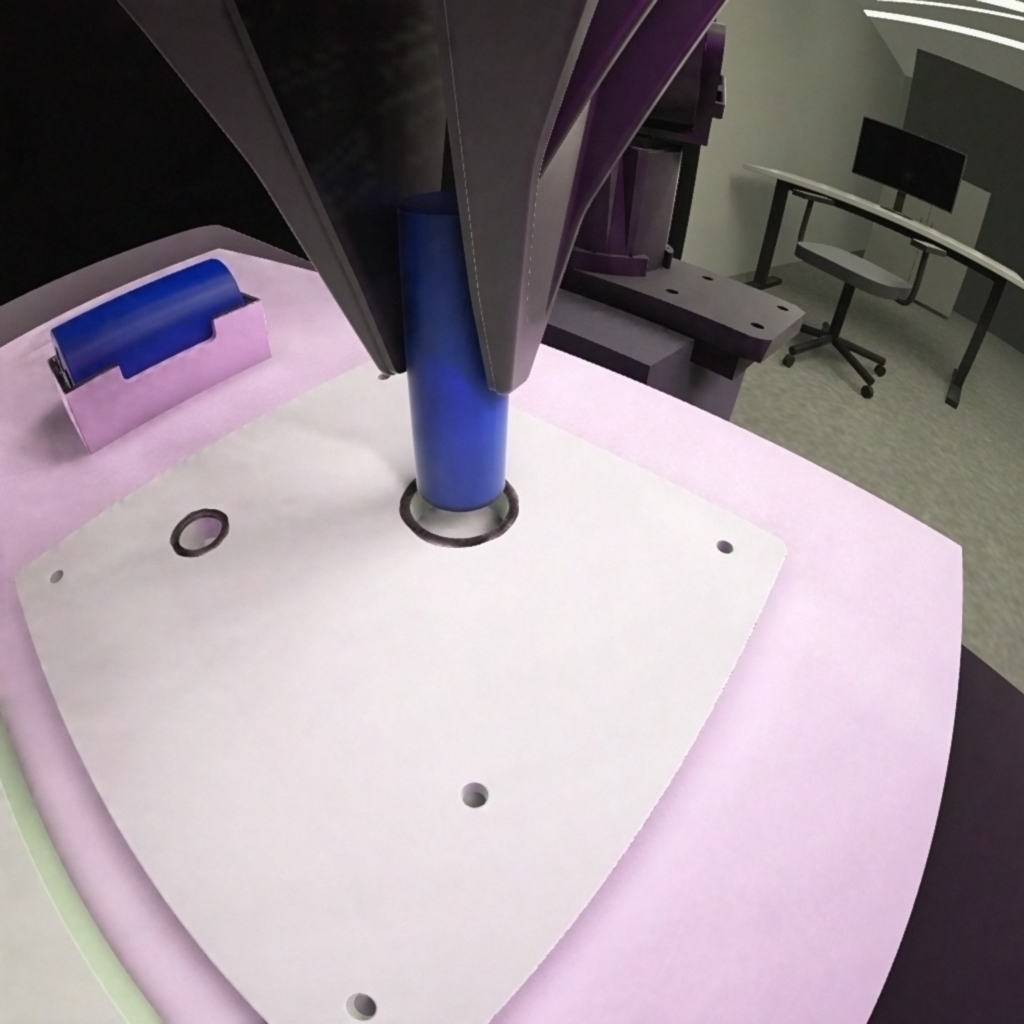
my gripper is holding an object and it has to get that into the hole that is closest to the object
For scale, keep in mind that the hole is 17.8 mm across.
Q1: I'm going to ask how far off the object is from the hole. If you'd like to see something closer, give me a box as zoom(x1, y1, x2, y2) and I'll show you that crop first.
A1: zoom(260, 170, 740, 650)
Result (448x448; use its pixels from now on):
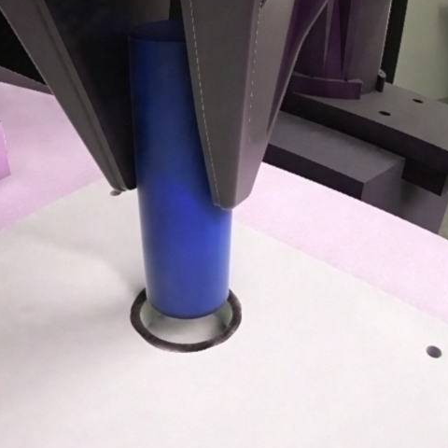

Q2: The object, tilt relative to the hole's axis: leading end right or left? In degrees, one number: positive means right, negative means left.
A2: 1

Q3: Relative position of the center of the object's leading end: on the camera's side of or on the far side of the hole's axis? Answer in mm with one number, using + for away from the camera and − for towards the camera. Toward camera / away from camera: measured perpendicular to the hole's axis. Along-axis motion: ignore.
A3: 2

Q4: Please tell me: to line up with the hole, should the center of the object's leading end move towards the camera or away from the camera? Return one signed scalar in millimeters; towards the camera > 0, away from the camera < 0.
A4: 2

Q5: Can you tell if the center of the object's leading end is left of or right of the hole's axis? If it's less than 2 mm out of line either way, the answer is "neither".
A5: neither

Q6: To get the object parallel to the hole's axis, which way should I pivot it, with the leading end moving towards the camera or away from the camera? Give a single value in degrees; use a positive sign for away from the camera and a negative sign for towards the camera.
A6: -1
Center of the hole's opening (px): [186, 310]
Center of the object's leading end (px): [187, 292]
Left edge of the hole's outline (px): [139, 311]
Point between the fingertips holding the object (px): [185, 194]
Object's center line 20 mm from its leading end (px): [185, 203]
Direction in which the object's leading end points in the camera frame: [-0.04, 0.72, 0.70]
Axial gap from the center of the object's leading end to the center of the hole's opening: 3 mm
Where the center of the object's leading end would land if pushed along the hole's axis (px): [187, 303]
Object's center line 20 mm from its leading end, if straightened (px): [186, 202]
